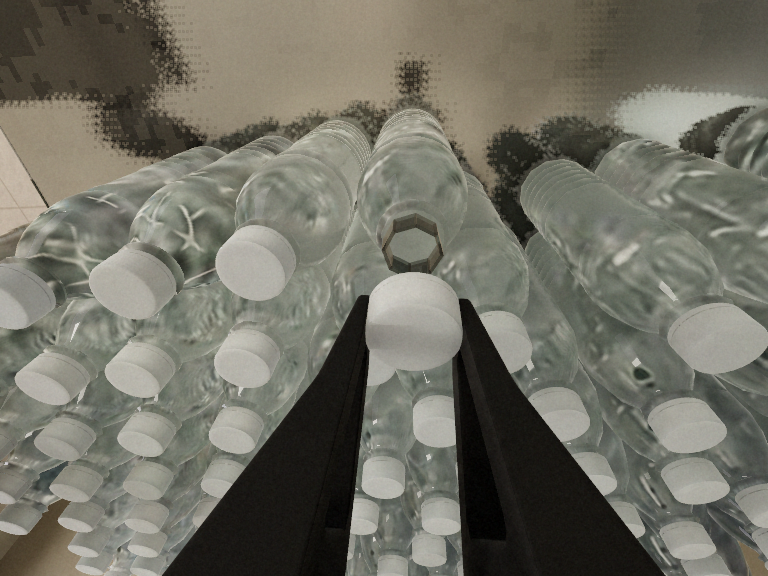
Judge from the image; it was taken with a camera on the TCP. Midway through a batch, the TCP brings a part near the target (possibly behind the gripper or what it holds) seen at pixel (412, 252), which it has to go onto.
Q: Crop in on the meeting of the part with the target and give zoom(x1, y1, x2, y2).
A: zoom(270, 200, 490, 420)
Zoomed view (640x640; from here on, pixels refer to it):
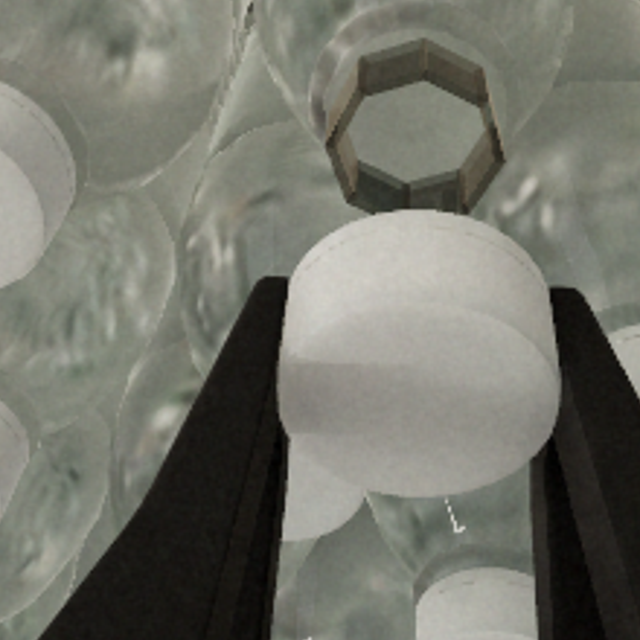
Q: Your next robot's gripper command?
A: Swing the part's tail end 5° closer to the camera, pivoting on its leading end. Shift the part 0.53 cm closer to the camera. Then push it straight on.
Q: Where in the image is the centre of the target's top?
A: [415, 153]
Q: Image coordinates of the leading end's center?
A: [415, 313]
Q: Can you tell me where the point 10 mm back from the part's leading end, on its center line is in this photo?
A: [416, 379]
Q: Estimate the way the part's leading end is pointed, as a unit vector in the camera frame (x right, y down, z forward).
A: [0.06, -0.62, 0.78]
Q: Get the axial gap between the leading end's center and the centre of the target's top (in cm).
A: 2.71 cm
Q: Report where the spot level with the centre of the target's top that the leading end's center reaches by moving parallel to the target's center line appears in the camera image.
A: [414, 189]
